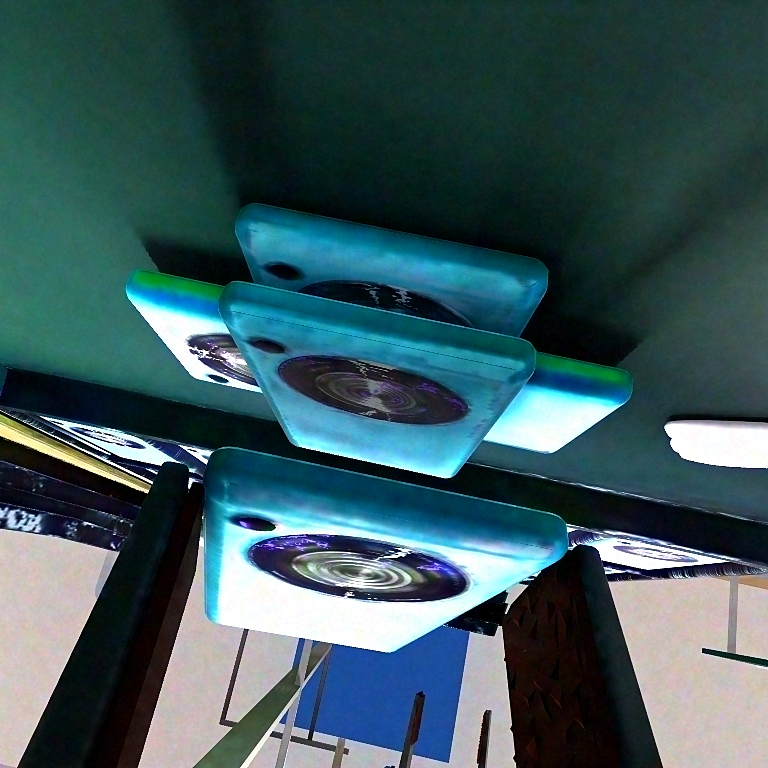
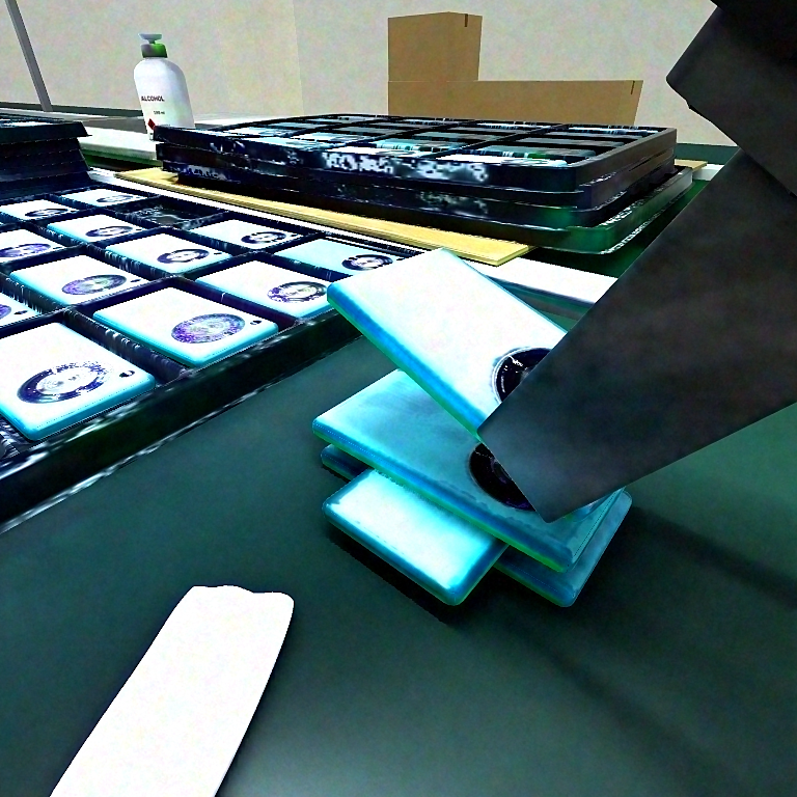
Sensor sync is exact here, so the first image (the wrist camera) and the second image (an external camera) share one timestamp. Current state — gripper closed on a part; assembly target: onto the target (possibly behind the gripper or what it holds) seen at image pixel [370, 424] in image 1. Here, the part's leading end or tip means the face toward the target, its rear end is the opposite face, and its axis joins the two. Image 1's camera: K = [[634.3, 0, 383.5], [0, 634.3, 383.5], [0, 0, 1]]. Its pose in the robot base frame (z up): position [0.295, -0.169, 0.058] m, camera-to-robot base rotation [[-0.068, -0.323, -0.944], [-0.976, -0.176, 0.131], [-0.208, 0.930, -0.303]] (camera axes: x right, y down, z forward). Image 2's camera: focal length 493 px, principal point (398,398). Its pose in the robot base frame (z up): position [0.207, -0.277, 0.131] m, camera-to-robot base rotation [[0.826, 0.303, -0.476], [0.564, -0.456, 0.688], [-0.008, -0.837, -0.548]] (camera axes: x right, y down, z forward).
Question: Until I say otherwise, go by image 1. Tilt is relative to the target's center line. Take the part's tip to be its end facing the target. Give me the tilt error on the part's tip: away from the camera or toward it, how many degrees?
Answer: Away from the camera, 14°
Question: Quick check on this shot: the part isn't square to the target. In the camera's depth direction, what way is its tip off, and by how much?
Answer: Away from the camera, 14°
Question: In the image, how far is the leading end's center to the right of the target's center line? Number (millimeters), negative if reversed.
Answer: 0.1
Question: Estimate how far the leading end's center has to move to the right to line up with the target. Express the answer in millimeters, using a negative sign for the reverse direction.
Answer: -0.1
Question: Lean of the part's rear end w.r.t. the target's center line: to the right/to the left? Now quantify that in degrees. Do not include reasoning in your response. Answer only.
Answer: 4° right
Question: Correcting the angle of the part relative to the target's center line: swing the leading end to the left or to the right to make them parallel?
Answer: right
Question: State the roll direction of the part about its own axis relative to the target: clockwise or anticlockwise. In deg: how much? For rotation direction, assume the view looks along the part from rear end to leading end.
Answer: 10° clockwise
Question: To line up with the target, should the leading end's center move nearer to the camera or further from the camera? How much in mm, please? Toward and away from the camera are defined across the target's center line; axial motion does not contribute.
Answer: 7.6 mm further
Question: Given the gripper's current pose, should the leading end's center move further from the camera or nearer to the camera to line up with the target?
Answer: further
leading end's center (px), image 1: (338,568)
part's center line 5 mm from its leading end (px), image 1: (334,591)
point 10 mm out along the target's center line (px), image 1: (361,464)
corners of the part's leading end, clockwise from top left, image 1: (211,439), (576,515), (399,630), (209,596)
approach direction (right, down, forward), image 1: [0.21, -0.93, 0.30]
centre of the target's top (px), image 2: (463,437)
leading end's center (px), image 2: (490,360)
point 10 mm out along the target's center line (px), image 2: (465,414)
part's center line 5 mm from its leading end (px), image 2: (494,347)
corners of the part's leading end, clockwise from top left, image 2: (321,299), (440,259), (684,430), (573,530)
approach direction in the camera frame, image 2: [0.01, 0.84, 0.55]
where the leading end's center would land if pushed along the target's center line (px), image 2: (480,446)
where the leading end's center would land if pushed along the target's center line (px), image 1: (372,417)
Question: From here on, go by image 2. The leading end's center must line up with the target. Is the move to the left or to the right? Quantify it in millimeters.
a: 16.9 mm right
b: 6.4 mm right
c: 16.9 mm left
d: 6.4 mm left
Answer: d
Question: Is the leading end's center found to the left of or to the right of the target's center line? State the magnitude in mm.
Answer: 6.4 mm right
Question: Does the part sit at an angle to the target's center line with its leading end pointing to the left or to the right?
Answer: left
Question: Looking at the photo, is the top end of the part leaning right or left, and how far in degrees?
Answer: Right, 10°
